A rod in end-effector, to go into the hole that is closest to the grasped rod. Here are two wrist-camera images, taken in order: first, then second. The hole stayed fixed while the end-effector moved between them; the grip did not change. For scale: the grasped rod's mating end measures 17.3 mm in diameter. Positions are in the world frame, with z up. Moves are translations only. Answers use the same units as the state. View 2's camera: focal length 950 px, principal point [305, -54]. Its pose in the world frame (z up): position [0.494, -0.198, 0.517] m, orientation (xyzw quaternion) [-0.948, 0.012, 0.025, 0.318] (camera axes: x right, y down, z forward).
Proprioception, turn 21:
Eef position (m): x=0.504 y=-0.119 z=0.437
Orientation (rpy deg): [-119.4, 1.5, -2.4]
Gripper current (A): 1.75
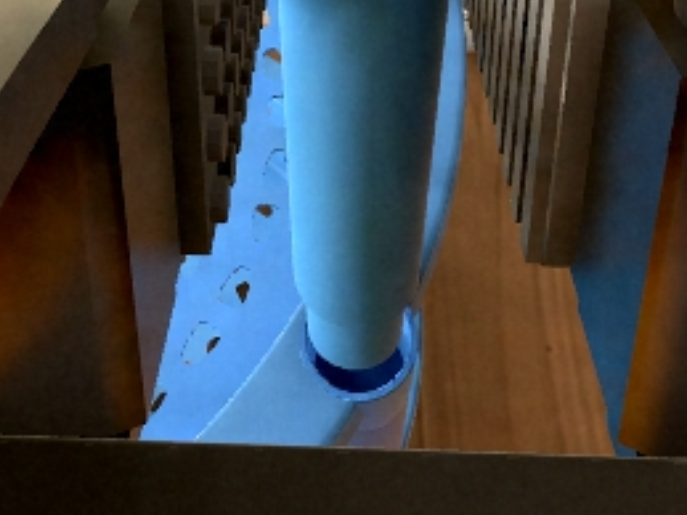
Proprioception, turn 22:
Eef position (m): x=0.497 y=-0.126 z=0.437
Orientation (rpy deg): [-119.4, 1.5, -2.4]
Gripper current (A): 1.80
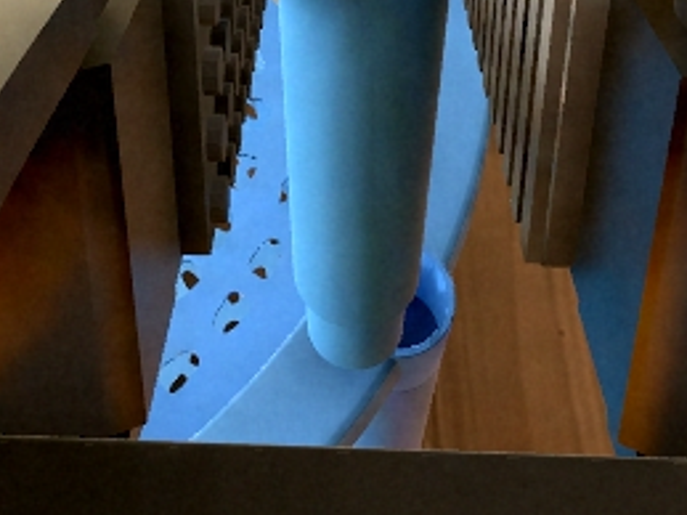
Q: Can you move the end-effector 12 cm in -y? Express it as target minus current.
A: x=0.000 y=-0.120 z=0.000
